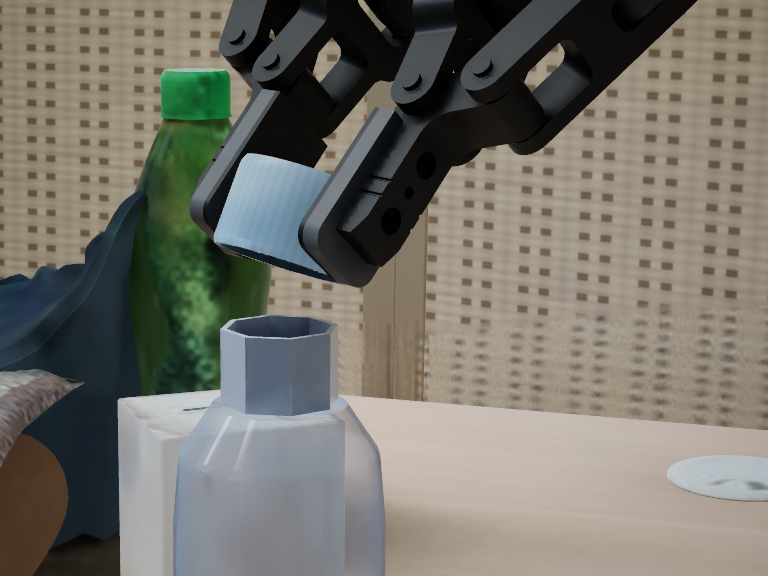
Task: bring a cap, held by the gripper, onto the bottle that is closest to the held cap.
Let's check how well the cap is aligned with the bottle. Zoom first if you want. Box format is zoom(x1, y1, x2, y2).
zoom(160, 130, 410, 380)
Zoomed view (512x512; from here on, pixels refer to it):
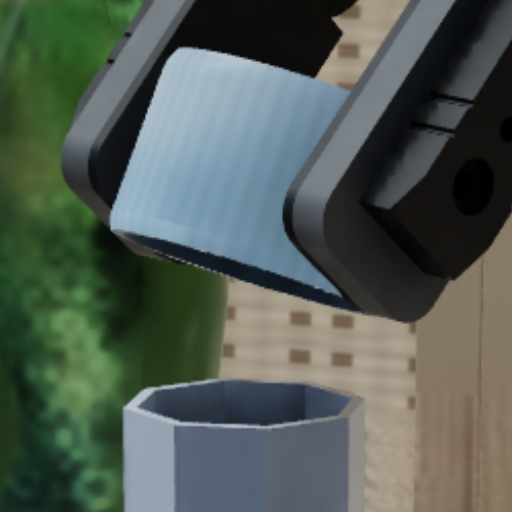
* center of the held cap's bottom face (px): (246, 273)
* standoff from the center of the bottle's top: 15.4 mm
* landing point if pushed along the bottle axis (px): (246, 403)

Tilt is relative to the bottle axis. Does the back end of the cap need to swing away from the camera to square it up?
No

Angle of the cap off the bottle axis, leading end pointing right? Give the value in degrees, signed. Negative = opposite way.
-18
